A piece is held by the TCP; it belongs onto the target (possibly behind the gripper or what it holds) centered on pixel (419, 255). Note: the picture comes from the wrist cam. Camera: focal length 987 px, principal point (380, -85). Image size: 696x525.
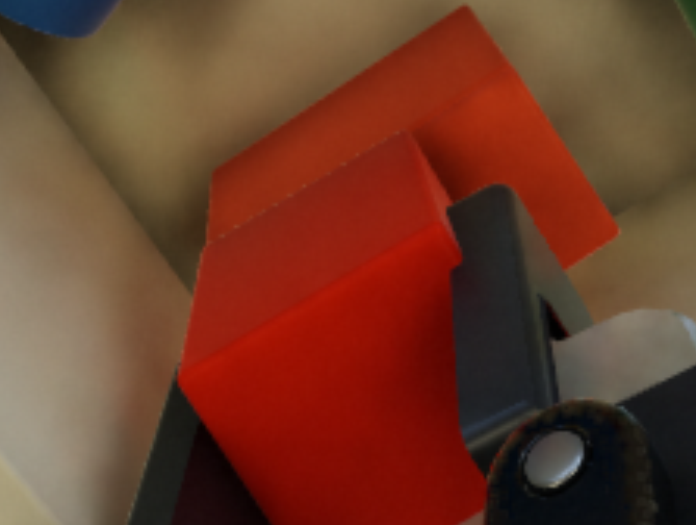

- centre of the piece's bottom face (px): (360, 278)
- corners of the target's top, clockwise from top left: (200, 275), (515, 67), (626, 237), (329, 433)
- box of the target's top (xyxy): [200, 67, 626, 433]
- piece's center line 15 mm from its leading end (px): (370, 342)
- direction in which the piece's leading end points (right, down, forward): [-0.09, -0.12, 0.99]
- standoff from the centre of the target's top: 1.8 mm
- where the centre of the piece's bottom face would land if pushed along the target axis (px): (359, 270)
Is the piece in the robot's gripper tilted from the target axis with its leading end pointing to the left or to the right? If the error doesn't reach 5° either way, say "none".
none
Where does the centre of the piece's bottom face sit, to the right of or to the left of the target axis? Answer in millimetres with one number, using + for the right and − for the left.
-8.0
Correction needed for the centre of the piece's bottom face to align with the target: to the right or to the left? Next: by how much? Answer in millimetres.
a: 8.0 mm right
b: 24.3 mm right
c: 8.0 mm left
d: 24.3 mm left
a
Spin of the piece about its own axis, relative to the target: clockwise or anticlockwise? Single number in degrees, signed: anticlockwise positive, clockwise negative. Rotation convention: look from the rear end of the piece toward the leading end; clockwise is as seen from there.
-4
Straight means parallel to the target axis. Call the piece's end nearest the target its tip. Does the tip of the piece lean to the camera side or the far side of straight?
It leans to the far side, by 6°.
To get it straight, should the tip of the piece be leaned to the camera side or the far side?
Lean it 6° to the camera side.
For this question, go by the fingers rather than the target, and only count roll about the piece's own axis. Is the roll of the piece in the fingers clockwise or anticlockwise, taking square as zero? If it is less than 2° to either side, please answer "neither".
neither
